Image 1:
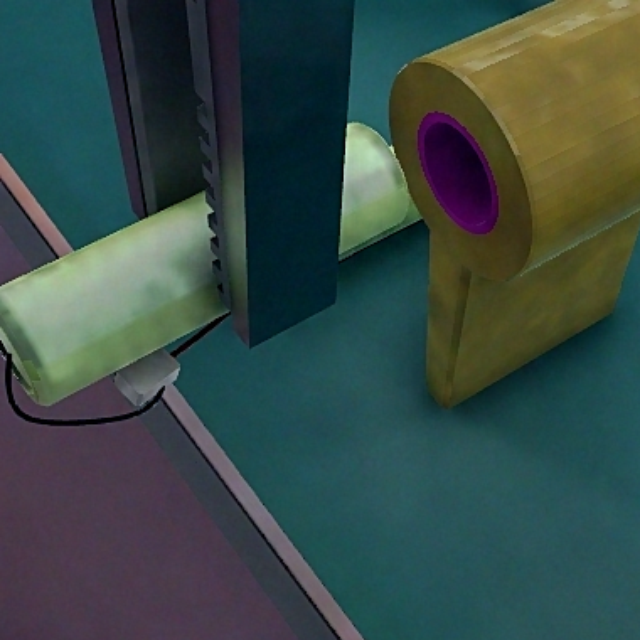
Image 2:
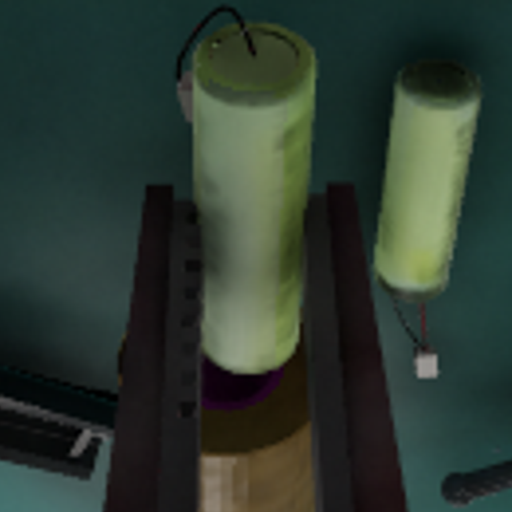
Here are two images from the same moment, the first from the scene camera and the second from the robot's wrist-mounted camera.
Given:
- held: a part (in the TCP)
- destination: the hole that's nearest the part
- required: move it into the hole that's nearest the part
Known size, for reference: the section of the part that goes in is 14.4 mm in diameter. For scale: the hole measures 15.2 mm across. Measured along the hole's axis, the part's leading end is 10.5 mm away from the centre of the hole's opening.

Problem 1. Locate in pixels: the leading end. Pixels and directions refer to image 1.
(381, 170)
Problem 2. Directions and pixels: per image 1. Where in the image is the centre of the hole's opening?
(457, 174)
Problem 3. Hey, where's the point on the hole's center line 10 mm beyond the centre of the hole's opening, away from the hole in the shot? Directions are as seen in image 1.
(397, 203)
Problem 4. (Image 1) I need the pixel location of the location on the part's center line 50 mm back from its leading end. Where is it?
(23, 347)
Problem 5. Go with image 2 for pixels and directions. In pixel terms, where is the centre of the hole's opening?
(224, 359)
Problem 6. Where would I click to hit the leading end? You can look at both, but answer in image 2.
(247, 337)
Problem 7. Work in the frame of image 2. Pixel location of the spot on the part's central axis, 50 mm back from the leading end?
(253, 66)
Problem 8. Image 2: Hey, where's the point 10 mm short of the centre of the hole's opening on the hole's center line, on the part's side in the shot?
(225, 318)
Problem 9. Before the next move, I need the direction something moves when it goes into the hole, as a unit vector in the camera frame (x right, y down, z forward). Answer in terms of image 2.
[0.02, 0.75, 0.66]
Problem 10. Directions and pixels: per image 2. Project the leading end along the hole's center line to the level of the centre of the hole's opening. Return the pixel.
(246, 380)
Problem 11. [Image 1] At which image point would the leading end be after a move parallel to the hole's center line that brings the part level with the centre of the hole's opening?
(444, 140)
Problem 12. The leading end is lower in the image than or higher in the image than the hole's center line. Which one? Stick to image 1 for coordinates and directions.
Higher
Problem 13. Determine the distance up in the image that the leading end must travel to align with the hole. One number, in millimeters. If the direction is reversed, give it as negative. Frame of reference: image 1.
-4.8
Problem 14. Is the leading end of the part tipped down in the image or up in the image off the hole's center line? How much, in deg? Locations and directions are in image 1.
Up, 1.3 degrees
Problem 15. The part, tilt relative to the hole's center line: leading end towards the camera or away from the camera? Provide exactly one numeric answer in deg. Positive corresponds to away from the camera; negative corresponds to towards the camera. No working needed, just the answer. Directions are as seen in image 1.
-1.1
